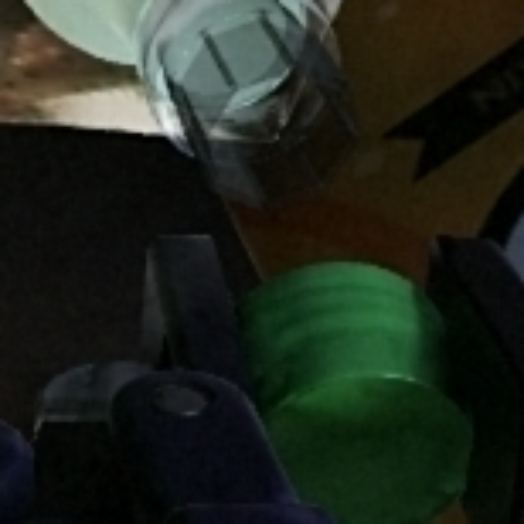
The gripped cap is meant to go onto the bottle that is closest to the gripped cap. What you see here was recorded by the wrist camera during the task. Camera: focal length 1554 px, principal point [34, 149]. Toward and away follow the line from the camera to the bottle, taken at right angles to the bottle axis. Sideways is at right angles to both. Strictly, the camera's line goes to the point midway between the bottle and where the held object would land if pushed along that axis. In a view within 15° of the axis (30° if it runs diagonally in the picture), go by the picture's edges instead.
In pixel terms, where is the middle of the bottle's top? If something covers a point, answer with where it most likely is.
[279, 138]

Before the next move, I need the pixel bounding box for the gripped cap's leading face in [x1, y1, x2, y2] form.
[208, 257, 444, 438]

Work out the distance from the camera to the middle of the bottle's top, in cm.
19.1 cm

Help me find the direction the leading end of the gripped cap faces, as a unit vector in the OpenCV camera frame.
[-0.01, -0.55, 0.83]

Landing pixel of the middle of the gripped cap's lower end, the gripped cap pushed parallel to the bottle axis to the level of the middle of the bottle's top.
[247, 198]

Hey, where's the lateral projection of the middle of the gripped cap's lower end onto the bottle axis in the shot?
[364, 285]

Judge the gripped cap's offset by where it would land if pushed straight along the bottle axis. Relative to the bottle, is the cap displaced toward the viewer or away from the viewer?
Away from the viewer

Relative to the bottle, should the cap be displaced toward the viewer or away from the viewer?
Toward the viewer

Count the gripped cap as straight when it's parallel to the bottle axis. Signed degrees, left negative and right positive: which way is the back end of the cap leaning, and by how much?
-9°

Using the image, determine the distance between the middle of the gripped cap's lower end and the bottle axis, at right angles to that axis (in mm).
9 mm
